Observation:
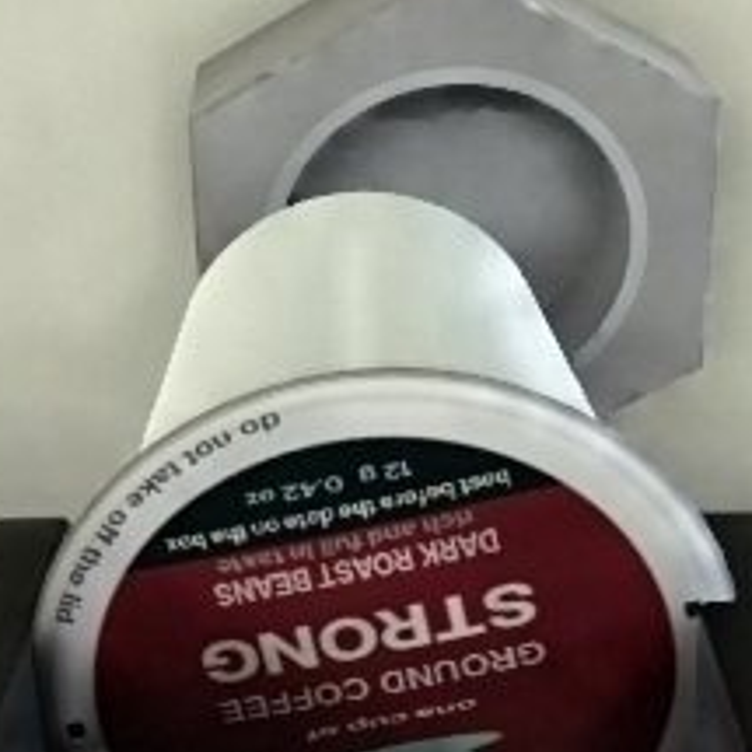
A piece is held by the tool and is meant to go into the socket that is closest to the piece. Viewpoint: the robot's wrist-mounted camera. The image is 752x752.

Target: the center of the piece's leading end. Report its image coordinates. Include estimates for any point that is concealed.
[359, 348]
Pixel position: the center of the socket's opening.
[453, 249]
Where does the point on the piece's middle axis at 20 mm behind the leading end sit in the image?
[369, 470]
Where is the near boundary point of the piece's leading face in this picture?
[331, 187]
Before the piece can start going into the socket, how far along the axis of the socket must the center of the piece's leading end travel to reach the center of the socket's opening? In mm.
15 mm
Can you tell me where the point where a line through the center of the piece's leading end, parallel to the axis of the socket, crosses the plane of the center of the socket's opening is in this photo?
[353, 276]
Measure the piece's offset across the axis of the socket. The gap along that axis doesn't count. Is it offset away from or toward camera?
Away
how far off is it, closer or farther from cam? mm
farther, 1 mm
